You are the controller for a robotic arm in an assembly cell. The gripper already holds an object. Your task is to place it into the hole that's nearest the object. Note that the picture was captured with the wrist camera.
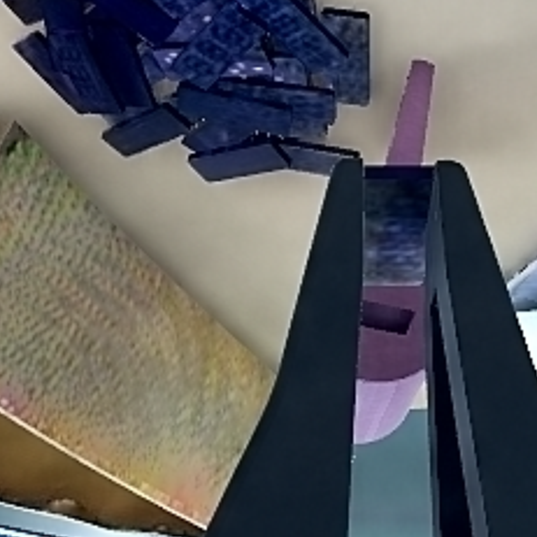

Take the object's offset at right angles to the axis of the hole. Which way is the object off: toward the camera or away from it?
Toward the camera, 4.7 mm.
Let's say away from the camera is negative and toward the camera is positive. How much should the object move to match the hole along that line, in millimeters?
-4.7 mm
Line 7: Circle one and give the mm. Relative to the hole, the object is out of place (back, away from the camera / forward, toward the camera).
Forward, toward the camera, 4.7 mm
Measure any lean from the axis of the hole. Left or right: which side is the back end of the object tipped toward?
Left
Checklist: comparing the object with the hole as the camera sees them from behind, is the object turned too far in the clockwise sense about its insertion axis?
No
